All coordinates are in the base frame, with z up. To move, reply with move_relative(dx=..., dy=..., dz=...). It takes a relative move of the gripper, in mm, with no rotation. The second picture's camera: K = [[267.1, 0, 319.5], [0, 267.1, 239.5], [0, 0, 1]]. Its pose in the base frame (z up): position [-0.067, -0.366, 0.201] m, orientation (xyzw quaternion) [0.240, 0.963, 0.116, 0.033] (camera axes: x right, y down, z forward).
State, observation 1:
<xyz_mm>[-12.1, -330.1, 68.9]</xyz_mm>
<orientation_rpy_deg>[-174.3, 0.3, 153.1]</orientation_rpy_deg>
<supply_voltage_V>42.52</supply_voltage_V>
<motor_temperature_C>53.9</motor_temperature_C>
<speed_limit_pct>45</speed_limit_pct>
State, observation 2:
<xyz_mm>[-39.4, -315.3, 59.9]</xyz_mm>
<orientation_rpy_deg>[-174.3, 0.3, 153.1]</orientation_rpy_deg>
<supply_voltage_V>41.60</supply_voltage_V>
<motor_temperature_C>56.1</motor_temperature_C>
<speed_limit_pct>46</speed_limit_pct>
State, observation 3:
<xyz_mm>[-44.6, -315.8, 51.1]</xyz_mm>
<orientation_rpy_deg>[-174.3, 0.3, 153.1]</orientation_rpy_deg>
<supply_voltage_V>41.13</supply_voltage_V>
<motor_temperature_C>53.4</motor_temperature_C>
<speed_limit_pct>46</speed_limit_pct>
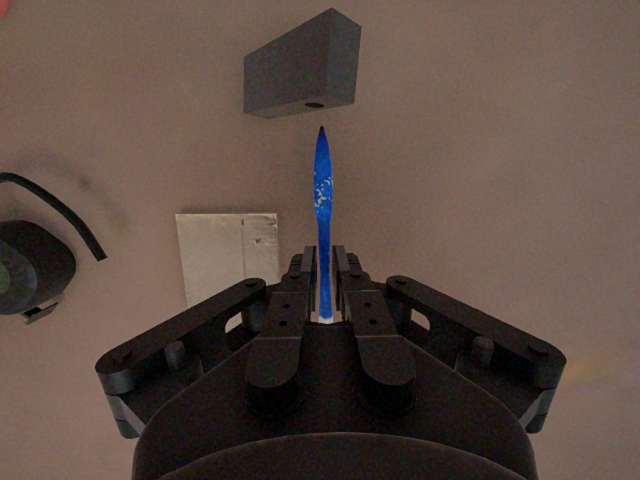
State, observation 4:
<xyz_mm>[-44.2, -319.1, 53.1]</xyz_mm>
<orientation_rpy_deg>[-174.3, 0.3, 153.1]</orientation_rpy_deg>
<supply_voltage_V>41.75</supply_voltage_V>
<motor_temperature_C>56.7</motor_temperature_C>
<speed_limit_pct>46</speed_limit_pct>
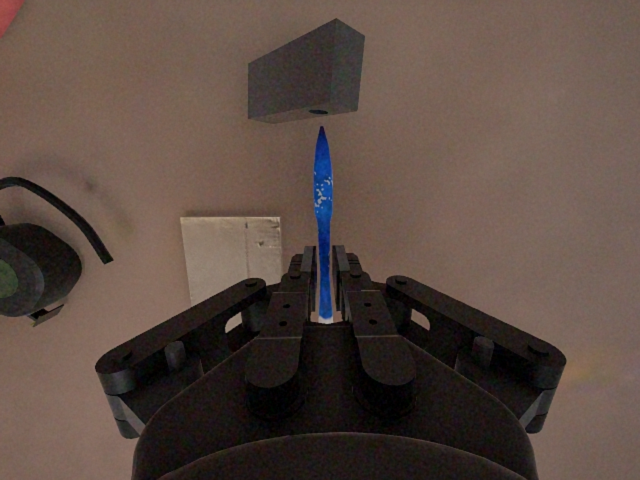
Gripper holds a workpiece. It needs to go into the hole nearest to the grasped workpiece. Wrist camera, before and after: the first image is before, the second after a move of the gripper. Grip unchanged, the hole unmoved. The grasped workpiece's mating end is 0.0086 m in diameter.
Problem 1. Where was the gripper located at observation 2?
[-39.4, -315.3, 59.9]

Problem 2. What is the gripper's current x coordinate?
-44.2 mm
